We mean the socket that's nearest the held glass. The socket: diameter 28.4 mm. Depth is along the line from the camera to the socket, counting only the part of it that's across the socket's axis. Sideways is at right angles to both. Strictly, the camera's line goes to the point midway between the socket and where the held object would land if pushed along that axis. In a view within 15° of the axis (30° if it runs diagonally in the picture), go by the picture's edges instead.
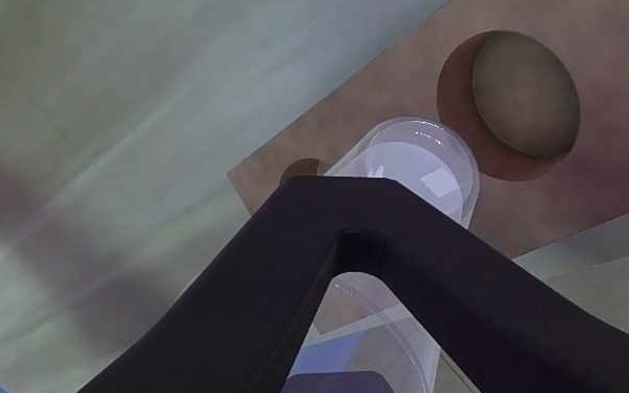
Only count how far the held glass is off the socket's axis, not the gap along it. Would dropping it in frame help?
No
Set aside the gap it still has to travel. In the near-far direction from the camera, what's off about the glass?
It's too far from the camera.
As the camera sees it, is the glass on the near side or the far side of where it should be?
the far side
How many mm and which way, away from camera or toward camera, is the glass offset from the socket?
17.6 mm away from the camera.
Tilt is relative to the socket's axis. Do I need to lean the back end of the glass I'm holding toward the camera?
No.
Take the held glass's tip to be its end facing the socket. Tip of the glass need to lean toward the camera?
Yes
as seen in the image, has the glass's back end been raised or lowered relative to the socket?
it's been lowered.
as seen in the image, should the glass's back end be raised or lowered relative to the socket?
it should be raised.
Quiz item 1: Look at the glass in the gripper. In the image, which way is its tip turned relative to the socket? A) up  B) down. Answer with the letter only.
A
